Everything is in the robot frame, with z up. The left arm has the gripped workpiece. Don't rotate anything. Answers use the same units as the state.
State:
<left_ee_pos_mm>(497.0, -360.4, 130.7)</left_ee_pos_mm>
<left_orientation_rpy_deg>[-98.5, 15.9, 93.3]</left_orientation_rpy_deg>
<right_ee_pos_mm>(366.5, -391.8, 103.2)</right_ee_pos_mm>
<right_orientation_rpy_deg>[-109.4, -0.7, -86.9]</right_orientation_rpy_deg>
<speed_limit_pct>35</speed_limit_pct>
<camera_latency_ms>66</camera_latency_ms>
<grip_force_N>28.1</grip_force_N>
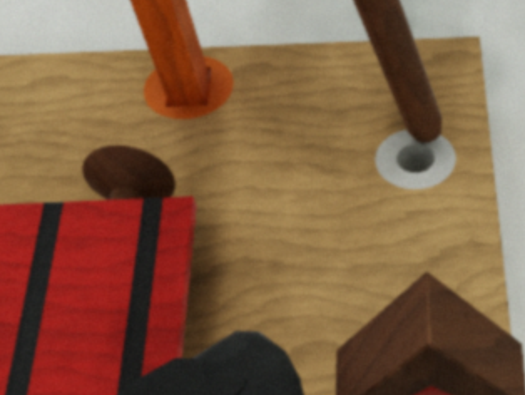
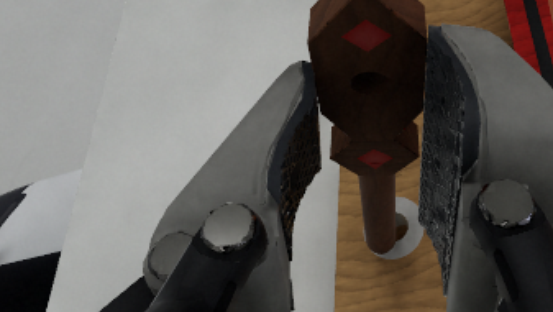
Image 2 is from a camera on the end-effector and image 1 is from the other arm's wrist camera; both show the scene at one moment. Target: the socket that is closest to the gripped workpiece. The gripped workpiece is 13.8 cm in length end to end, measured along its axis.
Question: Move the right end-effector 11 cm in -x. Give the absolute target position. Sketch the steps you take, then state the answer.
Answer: Now at (366.5, -391.8, 103.2)
Move by (-110.0, 0.0, 0.0)
x: 366.5 - 110.0 = 256.5
y: -391.8 + 0.0 = -391.8
z: 103.2 + 0.0 = 103.2
So: (256.5, -391.8, 103.2)
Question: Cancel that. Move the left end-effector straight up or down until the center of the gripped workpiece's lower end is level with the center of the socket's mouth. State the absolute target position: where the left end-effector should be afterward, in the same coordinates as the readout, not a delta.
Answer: (497.0, -360.4, 127.3)
